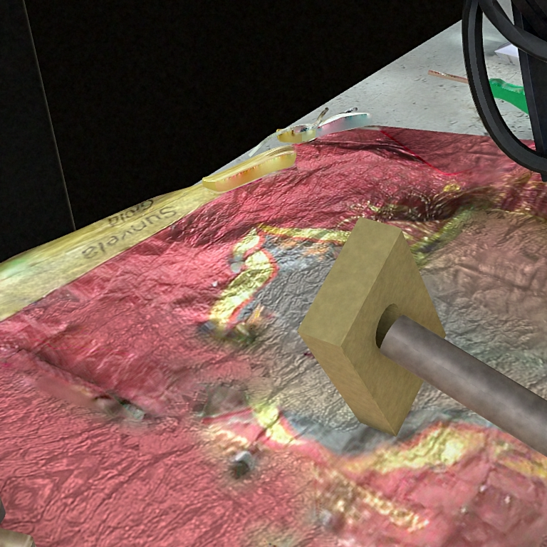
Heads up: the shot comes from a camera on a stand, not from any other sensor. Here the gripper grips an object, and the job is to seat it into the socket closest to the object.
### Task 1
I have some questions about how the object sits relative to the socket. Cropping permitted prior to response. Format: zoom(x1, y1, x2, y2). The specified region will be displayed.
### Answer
zoom(287, 160, 547, 420)
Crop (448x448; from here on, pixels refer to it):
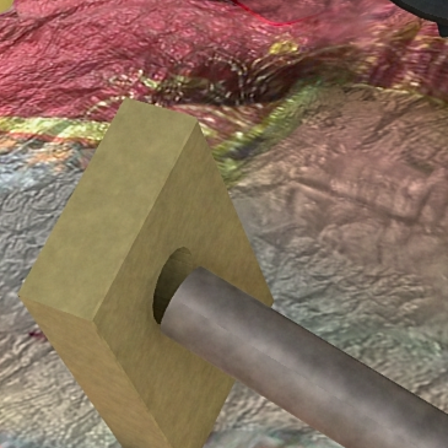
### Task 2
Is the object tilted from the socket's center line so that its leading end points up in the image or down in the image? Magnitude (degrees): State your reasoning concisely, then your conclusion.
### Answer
Leading end at (182, 300)
50 mm back along its center line: (335, 393)
If it were straight, that would be at (345, 355)
The difference has a component of 39.5 px down in the image
At about 3.69 px/mm, that's 39.5 / 3.69 = 10.7 mm
Its tail end leans asin(10.7 / 50) = 12° that way, so its leading end points up in the image
=> 12° up
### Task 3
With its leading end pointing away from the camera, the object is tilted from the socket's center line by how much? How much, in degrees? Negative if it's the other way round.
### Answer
-8
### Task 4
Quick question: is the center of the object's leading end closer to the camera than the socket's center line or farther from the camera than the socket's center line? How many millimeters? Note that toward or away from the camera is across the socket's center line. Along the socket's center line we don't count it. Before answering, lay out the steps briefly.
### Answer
Leading end at (182, 300), socket at (173, 285)
Gap along the axis ≈ 5.9 mm
Pushed straight in, it lands at (164, 293)
Its miss has a component of 5.8 px closer to the camera
Scale that way ≈ 1.39 px/mm
Offset = 5.8 / 1.39 = 4.2 mm
=> 4.2 mm closer
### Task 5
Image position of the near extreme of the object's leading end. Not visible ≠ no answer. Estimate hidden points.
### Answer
(172, 297)
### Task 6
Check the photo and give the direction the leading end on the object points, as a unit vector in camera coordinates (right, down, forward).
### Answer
[-0.79, -0.49, 0.37]
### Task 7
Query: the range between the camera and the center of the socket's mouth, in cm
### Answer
49.8 cm
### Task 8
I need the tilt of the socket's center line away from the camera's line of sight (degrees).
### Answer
67
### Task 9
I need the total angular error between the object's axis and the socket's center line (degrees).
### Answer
15
